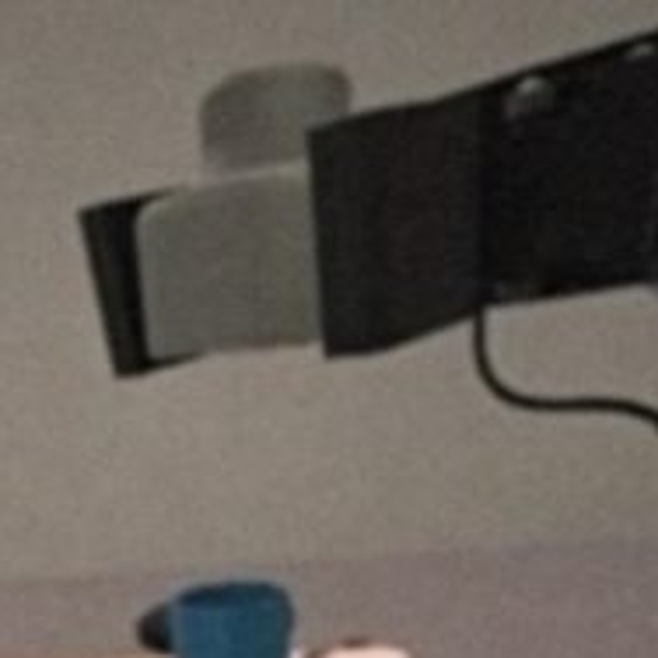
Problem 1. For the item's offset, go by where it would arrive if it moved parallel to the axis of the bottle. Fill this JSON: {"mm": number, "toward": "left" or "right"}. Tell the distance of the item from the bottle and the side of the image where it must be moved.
{"mm": 9.1, "toward": "left"}
